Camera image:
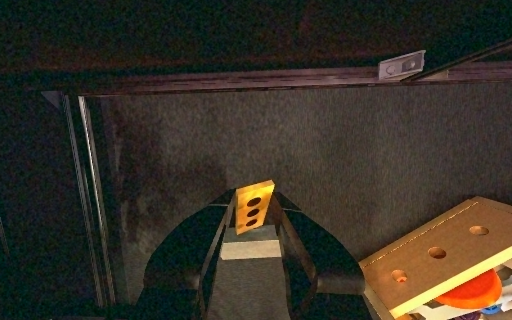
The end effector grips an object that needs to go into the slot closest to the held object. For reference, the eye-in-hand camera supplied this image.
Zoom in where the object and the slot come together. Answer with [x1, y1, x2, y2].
[200, 180, 300, 280]
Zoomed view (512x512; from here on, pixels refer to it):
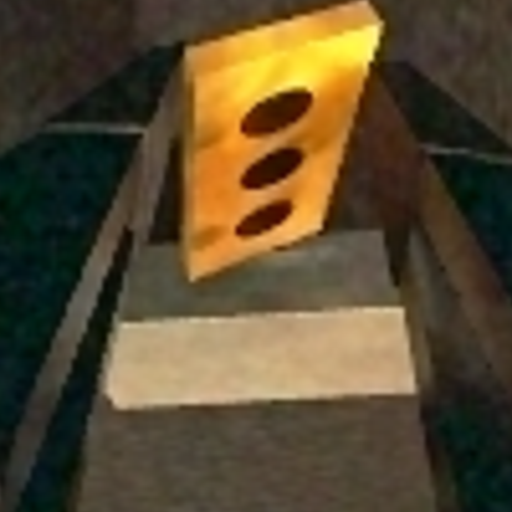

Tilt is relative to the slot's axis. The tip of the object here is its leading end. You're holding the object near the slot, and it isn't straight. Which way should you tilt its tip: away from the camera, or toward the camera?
toward

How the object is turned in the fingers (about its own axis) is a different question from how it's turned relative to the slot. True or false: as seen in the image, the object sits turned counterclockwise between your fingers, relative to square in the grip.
True
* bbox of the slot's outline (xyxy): [195, 246, 343, 296]

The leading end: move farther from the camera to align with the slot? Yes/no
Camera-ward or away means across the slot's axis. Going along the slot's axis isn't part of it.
yes

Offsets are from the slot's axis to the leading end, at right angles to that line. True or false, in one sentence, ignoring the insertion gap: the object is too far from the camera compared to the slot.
False, it is not too far from the camera.
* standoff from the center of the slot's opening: 24 mm
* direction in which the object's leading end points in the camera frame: [-0.10, 0.71, 0.70]
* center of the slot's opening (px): (268, 271)
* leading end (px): (252, 243)

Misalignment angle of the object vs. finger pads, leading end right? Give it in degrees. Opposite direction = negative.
0

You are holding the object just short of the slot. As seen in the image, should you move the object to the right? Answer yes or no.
Yes

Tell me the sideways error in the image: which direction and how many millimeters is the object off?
Left, 2 mm

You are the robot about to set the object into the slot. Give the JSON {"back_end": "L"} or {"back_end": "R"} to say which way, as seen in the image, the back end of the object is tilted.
{"back_end": "R"}

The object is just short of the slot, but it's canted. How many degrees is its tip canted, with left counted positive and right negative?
+10°
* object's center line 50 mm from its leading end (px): (274, 111)

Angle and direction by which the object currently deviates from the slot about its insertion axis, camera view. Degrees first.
23° counterclockwise

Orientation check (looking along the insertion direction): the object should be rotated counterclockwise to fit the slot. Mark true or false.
False
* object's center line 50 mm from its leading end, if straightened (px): (217, 96)
